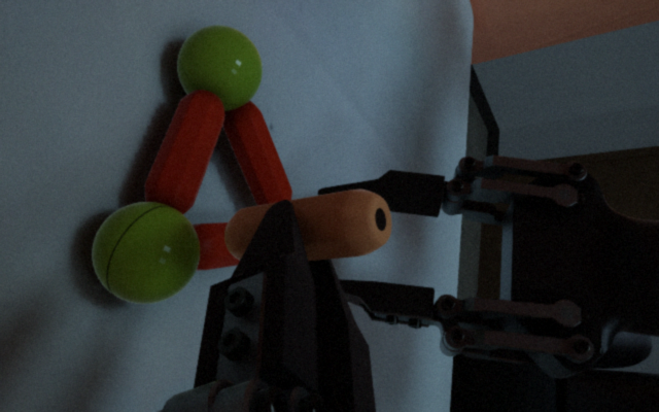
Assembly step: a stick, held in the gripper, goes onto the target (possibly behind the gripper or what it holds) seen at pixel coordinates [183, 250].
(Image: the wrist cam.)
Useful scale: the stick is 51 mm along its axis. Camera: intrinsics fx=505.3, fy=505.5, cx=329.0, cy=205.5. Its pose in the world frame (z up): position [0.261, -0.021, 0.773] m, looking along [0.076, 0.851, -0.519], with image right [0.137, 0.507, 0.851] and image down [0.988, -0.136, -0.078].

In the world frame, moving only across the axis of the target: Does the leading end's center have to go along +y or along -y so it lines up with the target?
-y
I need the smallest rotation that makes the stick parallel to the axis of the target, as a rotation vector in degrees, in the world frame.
[-1, 3, 0]
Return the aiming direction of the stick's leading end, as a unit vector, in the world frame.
[0.05, 0.02, -1.00]
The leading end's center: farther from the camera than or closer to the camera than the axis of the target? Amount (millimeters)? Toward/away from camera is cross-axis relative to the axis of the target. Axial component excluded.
Farther, 6 mm
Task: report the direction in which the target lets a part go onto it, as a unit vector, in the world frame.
[0.00, 0.00, -1.00]
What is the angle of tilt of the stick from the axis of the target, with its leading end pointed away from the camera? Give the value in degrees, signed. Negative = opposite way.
1
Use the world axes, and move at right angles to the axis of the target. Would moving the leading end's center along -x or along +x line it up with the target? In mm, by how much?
+x, 2 mm
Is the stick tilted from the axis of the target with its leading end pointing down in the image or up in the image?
Down
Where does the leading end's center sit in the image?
(237, 237)
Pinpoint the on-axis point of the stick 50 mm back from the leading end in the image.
(379, 219)
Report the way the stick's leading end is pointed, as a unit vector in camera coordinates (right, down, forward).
[-0.84, 0.13, 0.54]
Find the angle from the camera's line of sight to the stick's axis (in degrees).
47°
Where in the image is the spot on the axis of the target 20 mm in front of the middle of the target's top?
(229, 248)
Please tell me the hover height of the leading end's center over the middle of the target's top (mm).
19 mm
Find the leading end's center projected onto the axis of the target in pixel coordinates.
(225, 248)
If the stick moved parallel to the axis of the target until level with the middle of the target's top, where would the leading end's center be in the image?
(195, 240)
